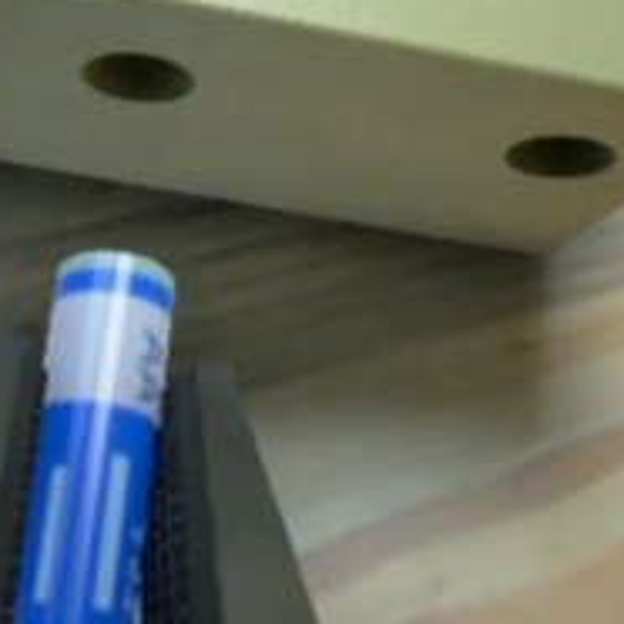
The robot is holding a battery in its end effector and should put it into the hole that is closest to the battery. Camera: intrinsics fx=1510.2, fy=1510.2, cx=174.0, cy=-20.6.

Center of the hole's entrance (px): (137, 78)
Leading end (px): (117, 273)
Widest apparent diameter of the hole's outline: 115 px
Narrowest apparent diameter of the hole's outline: 48 px
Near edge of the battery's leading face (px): (120, 249)
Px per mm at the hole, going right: 7.8
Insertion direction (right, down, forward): [0.09, -0.87, 0.48]
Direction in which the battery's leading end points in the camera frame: [0.11, -0.82, 0.56]
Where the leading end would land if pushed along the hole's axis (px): (139, 77)
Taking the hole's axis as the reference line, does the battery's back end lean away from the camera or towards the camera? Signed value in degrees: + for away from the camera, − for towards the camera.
-5
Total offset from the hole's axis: 0.5 mm
